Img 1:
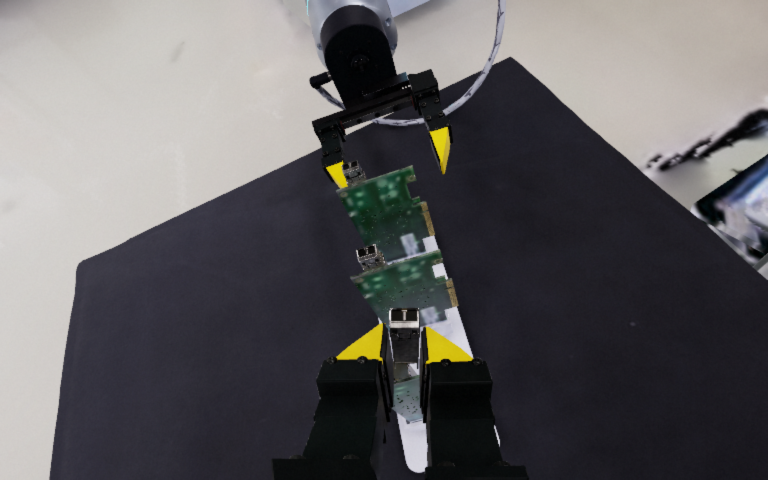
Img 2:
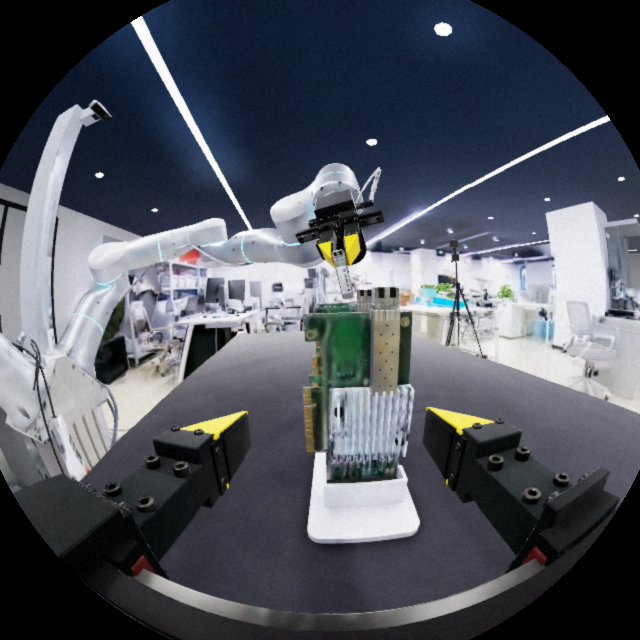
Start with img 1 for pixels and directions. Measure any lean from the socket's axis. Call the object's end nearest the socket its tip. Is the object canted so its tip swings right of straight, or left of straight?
Left

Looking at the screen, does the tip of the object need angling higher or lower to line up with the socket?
Higher

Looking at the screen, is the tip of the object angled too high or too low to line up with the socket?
Too low

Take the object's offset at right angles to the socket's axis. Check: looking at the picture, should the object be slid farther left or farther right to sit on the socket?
Farther left

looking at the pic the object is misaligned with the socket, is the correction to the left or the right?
to the left

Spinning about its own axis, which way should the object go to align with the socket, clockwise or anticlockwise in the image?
It should go anticlockwise.

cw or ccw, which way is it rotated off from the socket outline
cw

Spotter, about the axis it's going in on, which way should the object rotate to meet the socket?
Counterclockwise

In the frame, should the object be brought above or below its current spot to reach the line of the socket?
Below

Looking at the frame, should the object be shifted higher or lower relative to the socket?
Lower

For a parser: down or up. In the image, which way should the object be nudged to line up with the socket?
down
